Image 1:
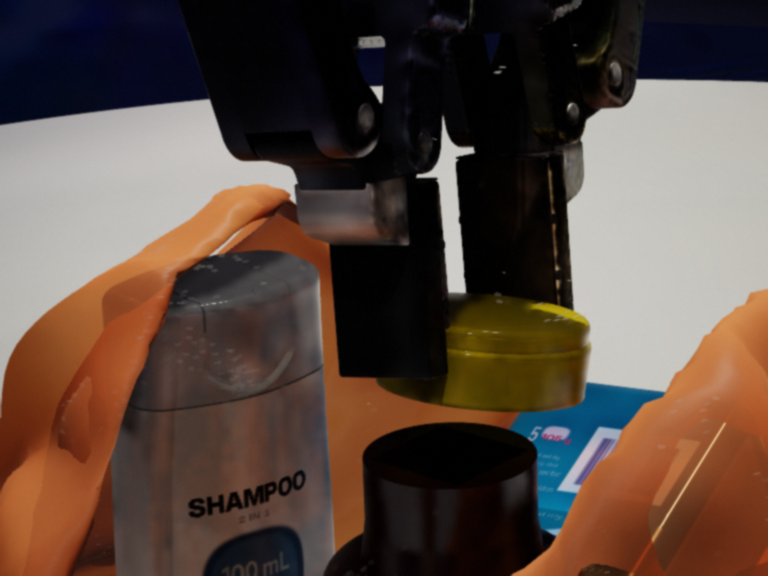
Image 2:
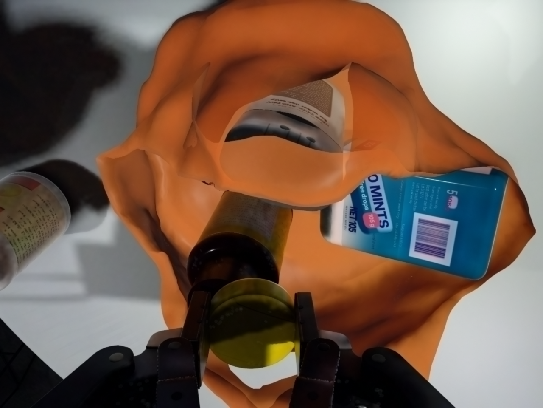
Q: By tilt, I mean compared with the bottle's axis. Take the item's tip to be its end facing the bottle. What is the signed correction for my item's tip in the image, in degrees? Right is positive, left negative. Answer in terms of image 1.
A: 6°
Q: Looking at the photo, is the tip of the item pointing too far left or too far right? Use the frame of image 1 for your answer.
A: It's pointing too far left.
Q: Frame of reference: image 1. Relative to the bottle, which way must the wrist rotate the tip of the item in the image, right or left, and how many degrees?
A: Right, 6 degrees
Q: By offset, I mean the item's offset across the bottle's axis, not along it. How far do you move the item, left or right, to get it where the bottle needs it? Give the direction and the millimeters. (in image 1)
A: 6.1 mm left
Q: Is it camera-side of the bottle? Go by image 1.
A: No.
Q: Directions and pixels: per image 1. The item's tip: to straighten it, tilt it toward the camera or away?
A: Away, by 9°.
